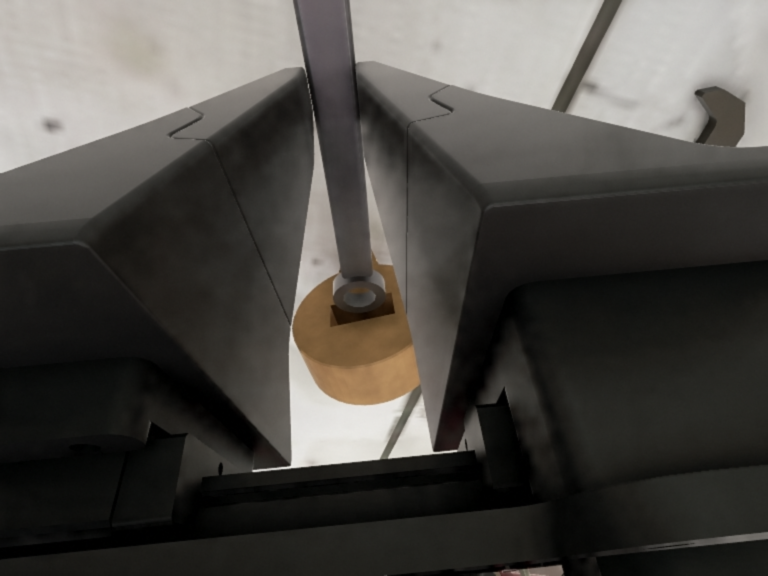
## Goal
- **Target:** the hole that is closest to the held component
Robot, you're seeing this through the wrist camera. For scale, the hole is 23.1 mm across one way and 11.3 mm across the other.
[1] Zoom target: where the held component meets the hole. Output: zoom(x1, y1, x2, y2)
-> zoom(240, 140, 530, 430)
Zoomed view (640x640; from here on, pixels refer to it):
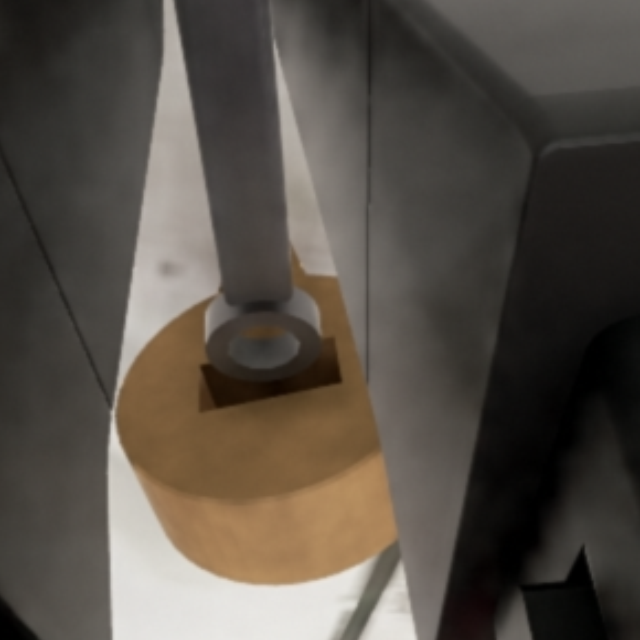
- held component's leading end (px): (267, 365)
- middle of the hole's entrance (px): (268, 373)
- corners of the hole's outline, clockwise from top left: (199, 365), (334, 336), (342, 382), (199, 413)
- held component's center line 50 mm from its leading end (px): (231, 123)
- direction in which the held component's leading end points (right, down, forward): [0.04, 0.61, 0.79]
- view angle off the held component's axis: 35.4°
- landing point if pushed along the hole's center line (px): (269, 373)
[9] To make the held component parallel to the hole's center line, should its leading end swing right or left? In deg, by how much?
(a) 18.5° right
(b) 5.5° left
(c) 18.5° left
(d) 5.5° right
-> d
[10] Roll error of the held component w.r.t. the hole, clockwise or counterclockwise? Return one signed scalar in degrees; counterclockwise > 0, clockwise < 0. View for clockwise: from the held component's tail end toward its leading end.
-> -2.7
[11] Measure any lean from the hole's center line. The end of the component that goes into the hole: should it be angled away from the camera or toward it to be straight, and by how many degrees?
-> Toward the camera, 13.5°
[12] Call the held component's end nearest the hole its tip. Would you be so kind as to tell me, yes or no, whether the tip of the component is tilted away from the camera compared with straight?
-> Yes
